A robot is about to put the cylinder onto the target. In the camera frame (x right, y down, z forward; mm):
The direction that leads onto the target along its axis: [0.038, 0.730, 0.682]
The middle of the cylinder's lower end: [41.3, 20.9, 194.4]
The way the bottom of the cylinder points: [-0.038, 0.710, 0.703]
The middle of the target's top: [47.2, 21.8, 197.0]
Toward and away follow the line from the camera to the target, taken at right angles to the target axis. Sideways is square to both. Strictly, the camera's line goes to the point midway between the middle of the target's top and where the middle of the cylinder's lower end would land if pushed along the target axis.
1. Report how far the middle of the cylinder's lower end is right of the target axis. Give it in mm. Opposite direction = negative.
-5.2
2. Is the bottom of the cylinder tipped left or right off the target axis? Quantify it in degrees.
5 deg left
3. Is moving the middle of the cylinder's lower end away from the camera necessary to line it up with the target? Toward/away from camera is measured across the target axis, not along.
yes
